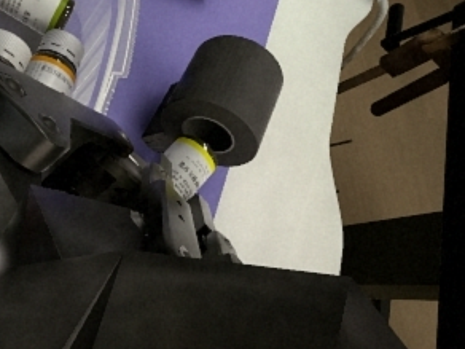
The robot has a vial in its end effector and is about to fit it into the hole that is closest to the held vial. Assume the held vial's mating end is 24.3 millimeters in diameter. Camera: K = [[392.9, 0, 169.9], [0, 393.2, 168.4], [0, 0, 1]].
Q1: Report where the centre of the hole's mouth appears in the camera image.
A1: (207, 135)
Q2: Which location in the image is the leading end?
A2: (198, 151)
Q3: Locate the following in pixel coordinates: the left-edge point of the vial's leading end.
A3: (180, 137)
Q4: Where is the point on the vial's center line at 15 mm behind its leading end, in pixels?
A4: (180, 171)
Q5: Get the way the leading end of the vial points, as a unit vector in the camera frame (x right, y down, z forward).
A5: [0.62, -0.67, 0.40]
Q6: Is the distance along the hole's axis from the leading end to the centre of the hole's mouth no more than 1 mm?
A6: No
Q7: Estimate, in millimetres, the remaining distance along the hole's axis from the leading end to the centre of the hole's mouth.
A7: 8.1 mm
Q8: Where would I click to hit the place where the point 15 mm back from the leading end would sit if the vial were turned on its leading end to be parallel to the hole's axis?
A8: (187, 175)
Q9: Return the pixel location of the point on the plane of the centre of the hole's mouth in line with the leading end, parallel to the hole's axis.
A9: (204, 138)
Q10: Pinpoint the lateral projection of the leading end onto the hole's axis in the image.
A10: (201, 148)
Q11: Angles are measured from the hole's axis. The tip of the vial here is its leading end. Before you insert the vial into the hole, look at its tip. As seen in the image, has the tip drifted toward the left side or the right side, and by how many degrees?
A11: The right side, 15 degrees
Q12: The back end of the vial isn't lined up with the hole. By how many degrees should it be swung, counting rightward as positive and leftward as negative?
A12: +15°
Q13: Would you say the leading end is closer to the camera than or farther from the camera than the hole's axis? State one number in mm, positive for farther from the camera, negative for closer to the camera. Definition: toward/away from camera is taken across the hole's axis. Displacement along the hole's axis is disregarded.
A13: 3.6
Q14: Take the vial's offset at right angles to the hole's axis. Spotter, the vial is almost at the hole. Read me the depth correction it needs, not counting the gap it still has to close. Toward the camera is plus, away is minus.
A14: +3.6 mm
